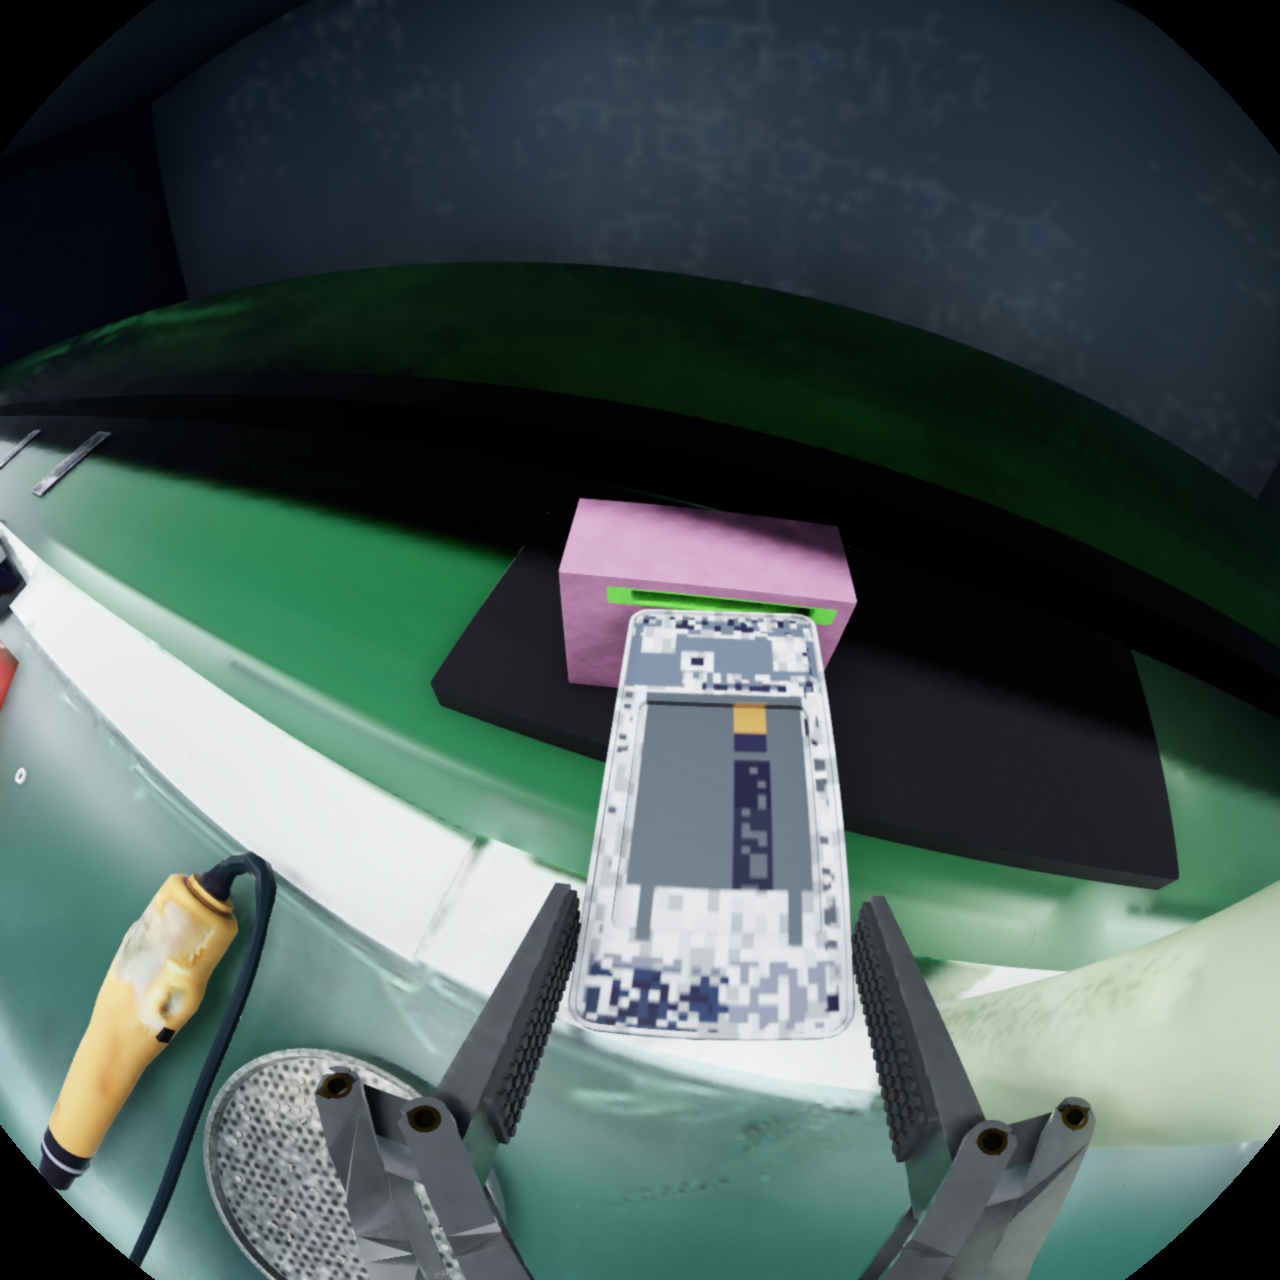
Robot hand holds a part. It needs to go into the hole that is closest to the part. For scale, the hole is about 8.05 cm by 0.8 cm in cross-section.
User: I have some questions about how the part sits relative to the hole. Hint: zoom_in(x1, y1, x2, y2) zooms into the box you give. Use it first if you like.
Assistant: zoom_in(320, 370, 1110, 1160)
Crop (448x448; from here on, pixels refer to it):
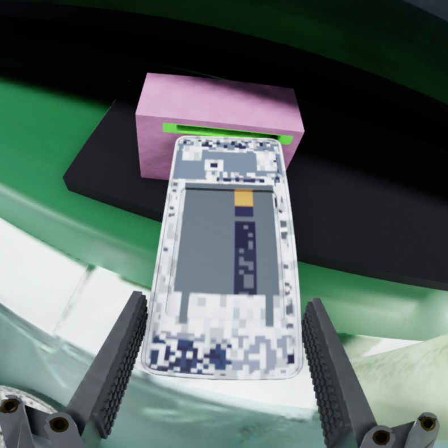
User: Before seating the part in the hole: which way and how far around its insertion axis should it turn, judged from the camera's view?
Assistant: clockwise 6°
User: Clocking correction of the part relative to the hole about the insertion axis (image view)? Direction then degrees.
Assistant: CW 6 deg
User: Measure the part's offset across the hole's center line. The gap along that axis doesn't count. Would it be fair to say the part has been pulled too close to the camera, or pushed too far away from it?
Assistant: pushed
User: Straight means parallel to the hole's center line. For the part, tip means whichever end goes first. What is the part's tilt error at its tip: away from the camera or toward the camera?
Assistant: The tip is off by 4° away from the camera.
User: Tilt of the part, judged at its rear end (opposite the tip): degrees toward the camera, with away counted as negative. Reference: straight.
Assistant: 4°
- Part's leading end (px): [228, 139]
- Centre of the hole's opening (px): [228, 133]
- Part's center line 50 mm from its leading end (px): [228, 192]
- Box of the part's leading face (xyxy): [181, 134, 275, 144]
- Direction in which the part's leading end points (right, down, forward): [0.10, -0.71, 0.69]
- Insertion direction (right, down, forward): [0.09, -0.76, 0.64]
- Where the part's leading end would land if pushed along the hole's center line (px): [228, 137]
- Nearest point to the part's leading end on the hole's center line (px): [228, 136]
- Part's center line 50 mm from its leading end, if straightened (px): [228, 195]
